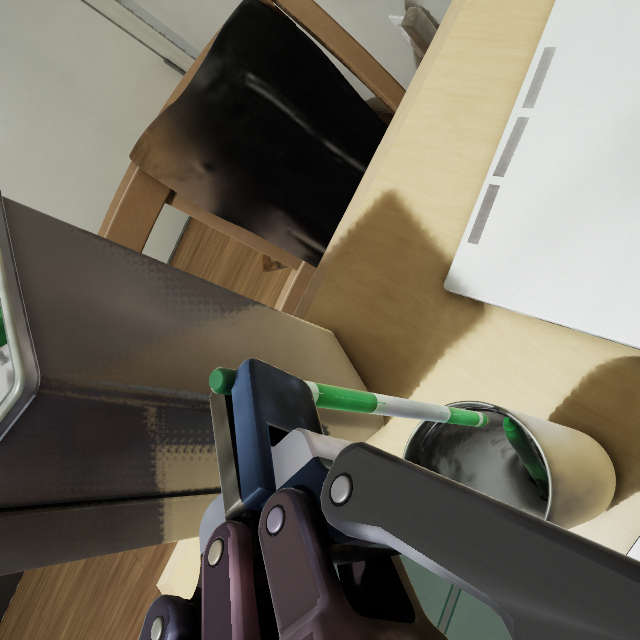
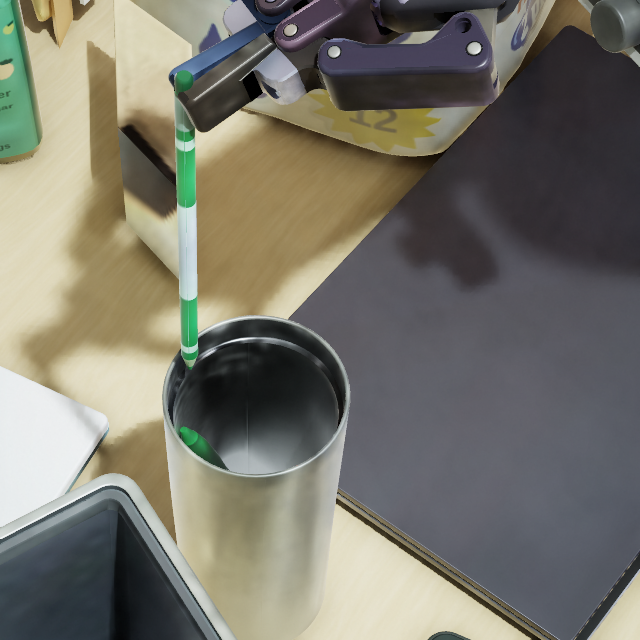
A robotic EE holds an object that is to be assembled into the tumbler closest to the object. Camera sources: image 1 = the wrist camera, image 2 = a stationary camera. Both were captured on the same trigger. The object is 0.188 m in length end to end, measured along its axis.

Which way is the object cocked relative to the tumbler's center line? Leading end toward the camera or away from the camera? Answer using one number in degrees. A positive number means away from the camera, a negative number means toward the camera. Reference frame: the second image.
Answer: 0
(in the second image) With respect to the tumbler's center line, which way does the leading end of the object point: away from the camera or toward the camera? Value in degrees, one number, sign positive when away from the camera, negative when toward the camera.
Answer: 0
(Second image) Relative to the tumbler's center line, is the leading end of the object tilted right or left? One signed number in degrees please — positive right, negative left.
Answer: -1
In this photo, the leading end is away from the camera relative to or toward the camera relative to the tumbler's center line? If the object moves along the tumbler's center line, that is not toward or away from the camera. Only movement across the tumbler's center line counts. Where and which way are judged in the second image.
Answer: Away
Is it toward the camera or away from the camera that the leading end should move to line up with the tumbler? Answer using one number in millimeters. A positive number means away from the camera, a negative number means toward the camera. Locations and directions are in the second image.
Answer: -14
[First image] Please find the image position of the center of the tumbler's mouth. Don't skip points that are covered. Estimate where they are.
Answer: (469, 478)
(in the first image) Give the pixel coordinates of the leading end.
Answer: (488, 420)
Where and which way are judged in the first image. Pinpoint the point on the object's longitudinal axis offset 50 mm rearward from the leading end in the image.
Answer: (448, 414)
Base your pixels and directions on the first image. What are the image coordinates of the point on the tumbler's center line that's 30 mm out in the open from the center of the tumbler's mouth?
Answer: (445, 479)
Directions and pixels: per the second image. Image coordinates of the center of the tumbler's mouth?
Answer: (256, 394)
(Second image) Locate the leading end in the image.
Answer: (189, 368)
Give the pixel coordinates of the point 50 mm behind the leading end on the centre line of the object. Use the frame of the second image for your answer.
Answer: (188, 302)
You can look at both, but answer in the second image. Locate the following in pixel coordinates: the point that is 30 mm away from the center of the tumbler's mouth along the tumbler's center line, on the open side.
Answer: (256, 356)
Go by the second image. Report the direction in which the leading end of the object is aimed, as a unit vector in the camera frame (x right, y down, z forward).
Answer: [-0.05, 0.56, 0.83]
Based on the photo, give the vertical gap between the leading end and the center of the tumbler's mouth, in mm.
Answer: 0 mm
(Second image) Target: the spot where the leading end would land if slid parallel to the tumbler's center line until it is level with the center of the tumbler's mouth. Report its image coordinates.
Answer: (189, 368)
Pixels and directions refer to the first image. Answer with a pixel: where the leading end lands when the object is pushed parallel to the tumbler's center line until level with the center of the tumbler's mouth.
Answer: (488, 420)
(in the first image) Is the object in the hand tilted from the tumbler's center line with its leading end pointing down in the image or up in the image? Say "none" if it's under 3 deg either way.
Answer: none
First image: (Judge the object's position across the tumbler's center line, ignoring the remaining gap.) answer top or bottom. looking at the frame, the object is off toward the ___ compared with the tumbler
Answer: top
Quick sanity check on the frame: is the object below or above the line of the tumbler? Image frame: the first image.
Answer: Above
